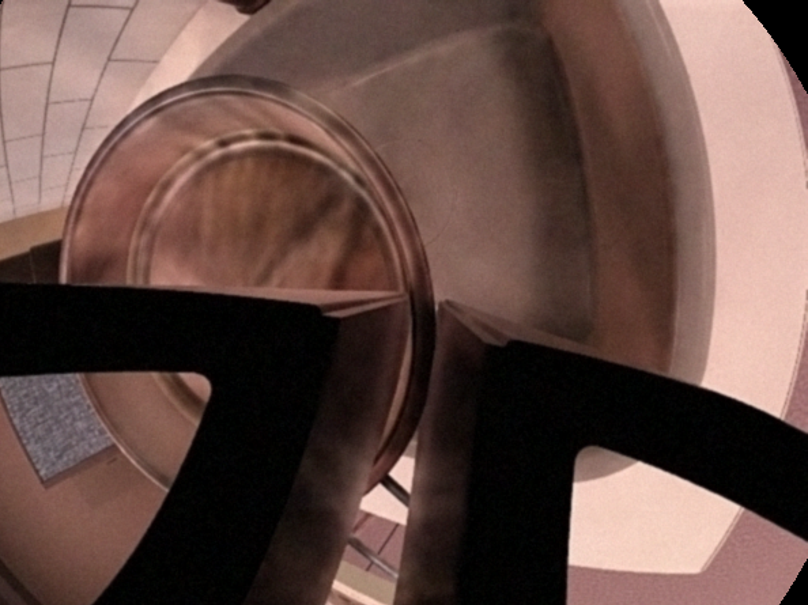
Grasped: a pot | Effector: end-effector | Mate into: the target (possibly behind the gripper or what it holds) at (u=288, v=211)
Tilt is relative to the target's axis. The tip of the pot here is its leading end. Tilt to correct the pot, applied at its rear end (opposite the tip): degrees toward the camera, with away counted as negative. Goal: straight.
-24°
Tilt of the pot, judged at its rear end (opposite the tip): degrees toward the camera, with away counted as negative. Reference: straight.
24°
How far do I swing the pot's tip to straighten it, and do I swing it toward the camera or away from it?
24°, toward the camera
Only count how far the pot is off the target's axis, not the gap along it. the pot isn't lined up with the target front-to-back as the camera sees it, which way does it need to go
back, away from the camera
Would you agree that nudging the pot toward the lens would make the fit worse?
Yes
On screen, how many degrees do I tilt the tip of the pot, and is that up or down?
3°, up
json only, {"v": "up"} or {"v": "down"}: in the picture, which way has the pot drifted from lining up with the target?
{"v": "down"}
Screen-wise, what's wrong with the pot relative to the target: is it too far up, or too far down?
It's too far down on the screen.
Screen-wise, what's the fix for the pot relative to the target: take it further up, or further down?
Take it further up on the screen.
